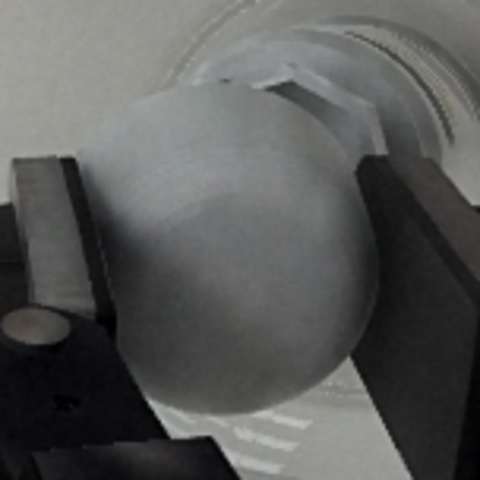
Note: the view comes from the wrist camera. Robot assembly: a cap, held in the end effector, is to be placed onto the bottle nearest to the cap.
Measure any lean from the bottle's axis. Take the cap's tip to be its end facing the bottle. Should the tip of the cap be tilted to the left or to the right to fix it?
The tip should be tilted to the right.

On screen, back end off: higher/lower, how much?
Lower, 20°

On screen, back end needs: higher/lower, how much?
Higher, 20°

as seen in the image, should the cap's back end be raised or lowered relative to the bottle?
it should be raised.

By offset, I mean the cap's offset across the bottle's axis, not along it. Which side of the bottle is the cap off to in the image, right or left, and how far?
Left, 2.1 mm

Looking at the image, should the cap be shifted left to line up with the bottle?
No

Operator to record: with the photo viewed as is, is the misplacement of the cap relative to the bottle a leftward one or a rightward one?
Leftward

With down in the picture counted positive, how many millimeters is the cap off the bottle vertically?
4.8 mm

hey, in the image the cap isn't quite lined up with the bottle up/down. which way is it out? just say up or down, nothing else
down

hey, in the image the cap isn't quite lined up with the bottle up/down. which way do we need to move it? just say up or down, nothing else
up
